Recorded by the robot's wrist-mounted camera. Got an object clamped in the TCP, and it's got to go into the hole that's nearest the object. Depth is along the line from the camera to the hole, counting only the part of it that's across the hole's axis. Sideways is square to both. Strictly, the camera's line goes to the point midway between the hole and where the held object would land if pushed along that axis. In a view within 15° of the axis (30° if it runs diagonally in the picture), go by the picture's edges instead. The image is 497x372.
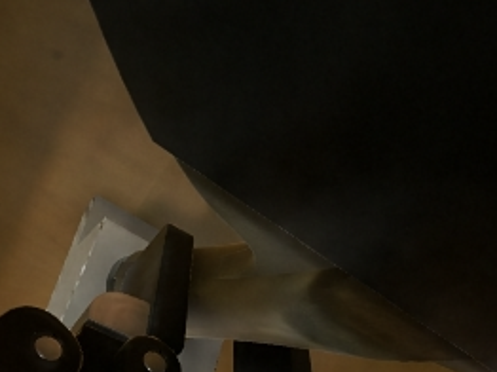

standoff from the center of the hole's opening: 5 mm
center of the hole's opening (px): x=156, y=298
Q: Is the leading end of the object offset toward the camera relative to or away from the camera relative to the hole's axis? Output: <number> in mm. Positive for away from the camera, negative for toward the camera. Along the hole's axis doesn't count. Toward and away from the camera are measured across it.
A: 0
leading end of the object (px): x=163, y=294
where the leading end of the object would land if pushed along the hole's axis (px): x=156, y=298
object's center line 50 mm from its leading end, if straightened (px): x=262, y=230
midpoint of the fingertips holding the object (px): x=217, y=283
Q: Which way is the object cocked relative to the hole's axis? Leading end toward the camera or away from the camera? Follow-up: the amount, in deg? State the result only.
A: away, 14°
